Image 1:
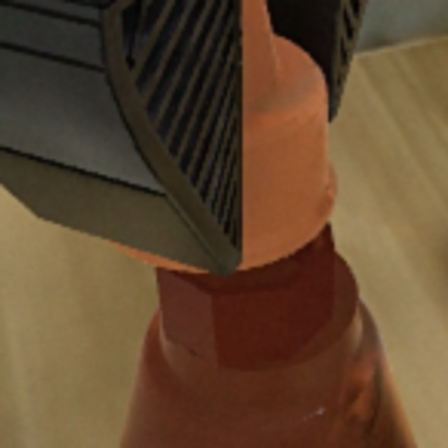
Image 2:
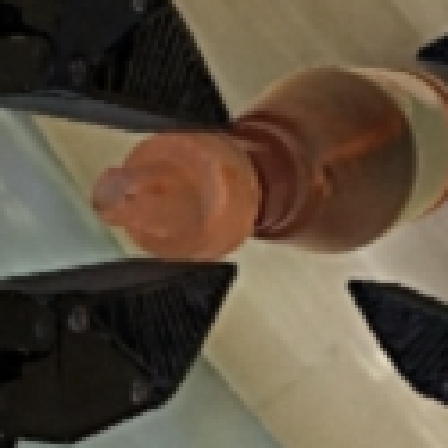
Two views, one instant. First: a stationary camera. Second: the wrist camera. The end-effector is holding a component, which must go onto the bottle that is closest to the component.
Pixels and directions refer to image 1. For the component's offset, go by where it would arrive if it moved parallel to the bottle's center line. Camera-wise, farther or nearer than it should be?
Farther
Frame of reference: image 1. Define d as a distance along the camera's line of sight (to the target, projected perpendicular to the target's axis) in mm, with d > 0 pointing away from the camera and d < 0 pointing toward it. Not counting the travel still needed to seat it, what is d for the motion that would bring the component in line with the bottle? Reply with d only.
-1.6
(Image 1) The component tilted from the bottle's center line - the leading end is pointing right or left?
Left
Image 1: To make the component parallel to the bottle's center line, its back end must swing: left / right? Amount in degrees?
Left, 3°
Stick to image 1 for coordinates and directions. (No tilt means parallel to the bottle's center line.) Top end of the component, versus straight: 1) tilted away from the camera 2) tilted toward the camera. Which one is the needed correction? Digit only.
2
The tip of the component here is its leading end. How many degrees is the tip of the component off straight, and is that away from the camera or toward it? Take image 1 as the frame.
6°, toward the camera
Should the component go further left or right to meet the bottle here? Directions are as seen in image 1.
right
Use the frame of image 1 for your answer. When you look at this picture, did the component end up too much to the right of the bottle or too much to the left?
left
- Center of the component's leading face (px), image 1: (210, 194)
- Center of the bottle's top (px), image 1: (240, 228)
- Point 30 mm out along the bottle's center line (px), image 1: (229, 33)
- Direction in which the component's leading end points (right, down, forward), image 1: [0.03, 0.75, 0.66]
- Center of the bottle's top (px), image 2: (222, 192)
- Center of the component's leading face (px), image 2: (200, 195)
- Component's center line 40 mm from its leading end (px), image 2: (113, 195)
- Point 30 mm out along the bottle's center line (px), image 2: (166, 207)
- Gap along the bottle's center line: 4.9 mm
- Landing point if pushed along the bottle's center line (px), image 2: (208, 193)
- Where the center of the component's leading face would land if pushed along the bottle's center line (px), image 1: (212, 222)
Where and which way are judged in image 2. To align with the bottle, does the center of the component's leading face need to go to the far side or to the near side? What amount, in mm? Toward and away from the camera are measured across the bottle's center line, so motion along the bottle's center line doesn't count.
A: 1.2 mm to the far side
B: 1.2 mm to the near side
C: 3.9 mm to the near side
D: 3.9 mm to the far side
C
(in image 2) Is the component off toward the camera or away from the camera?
away from the camera
